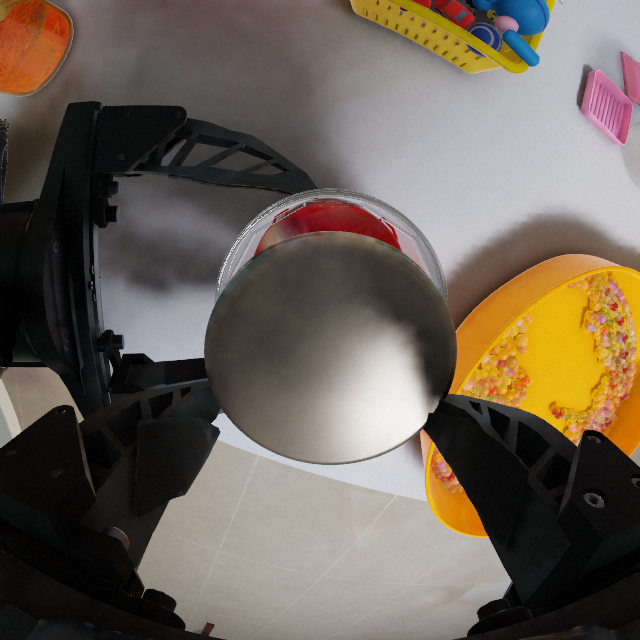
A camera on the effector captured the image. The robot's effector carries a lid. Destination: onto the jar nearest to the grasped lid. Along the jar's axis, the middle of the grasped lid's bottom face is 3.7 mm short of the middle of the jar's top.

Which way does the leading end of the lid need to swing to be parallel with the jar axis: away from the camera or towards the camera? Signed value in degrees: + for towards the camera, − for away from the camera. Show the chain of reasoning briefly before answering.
If it were straight, the lid would be seen about 27° from end-on
It's seen about 26° from end-on
Its back end leans 27 - 26 = 1° towards the camera, so its leading end points away from the camera
=> 1
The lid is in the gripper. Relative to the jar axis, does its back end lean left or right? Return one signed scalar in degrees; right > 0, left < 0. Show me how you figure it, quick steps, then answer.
Leading end at [330, 358]
10 mm back along its center line: [330, 372]
If it were straight, that would be at [331, 372]
The difference has a component of 0.8 px left
At about 3.17 px/mm, that's 0.8 / 3.17 = 0.3 mm
Its back end leans asin(0.3 / 10) = 2° that way, so its leading end points right
=> -2
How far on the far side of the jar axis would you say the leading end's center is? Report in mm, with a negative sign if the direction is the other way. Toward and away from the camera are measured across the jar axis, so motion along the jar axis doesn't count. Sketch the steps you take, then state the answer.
Leading end at [330, 358], jar at [332, 315]
Gap along the axis ≈ 3.7 mm
Pushed straight on, it lands at [330, 353]
Its miss has a component of 37.5 px away from the camera
Scale that way ≈ 2.68 px/mm
Offset = 37.5 / 2.68 = 14.0 mm
=> 14.0
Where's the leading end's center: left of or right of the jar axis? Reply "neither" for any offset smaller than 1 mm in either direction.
Left
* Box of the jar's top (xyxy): [213, 190, 448, 416]
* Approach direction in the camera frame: [0.00, -0.34, 0.94]
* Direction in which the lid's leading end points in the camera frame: [0.03, -0.34, 0.94]
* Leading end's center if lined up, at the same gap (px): [332, 319]
